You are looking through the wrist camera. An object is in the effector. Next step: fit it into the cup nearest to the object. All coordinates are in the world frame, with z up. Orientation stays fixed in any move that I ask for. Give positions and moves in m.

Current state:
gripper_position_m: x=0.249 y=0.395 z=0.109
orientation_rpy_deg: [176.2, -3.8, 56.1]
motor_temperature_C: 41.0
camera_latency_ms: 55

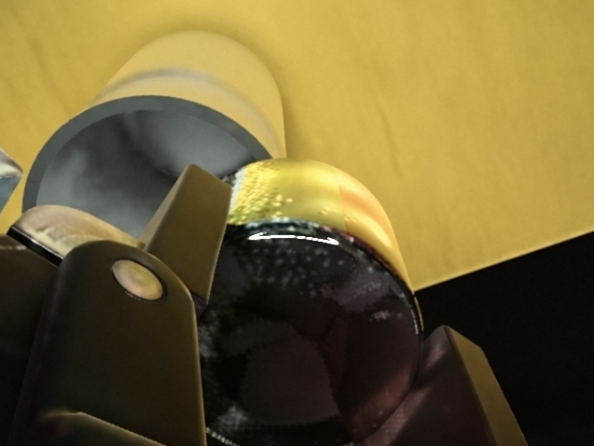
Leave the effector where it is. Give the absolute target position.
x=0.249 y=0.395 z=0.109
